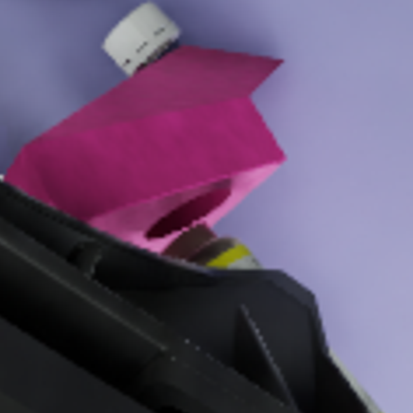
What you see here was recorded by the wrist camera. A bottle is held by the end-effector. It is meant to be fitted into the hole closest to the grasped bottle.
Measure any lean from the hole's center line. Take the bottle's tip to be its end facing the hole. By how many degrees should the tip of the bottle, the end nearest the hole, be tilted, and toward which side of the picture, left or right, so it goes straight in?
10° to the right
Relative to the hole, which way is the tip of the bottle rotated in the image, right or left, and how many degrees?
Left, 10 degrees
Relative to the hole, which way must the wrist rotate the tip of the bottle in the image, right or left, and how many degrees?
Right, 10 degrees
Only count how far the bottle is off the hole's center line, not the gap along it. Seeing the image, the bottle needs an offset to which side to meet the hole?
The right
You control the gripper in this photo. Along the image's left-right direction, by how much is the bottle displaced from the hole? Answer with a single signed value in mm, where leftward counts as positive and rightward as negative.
+5.1 mm
